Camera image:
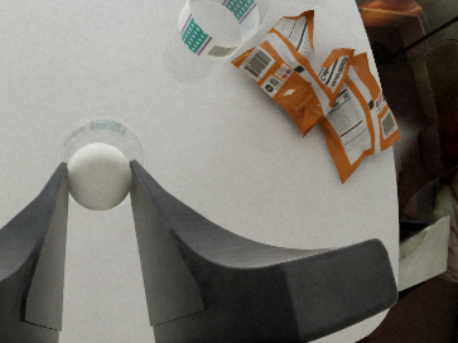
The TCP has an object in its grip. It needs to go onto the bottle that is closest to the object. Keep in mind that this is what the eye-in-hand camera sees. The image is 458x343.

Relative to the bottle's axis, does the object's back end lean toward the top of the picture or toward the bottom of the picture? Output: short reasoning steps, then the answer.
Bottom at (98, 174)
10 mm back along its center line: (99, 180)
If it were straight, that would be at (98, 173)
The difference has a component of 6.6 px toward the bottom of the picture
At about 2.38 px/mm, that's 6.6 / 2.38 = 2.8 mm
Its back end leans asin(2.8 / 10) = 16° that way, so its bottom points toward the top of the picture
Final answer: down

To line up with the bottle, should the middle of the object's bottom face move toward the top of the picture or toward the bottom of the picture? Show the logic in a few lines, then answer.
Bottom at (98, 174), bottle at (101, 157)
Gap along the axis ≈ 23.0 mm
Pushed straight on, it lands at (98, 174)
Its miss has a component of 17.2 px toward the bottom of the picture
Scale that way ≈ 1.93 px/mm
Offset = 17.2 / 1.93 = 8.9 mm
Final answer: up

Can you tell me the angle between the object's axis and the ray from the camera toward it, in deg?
15 deg
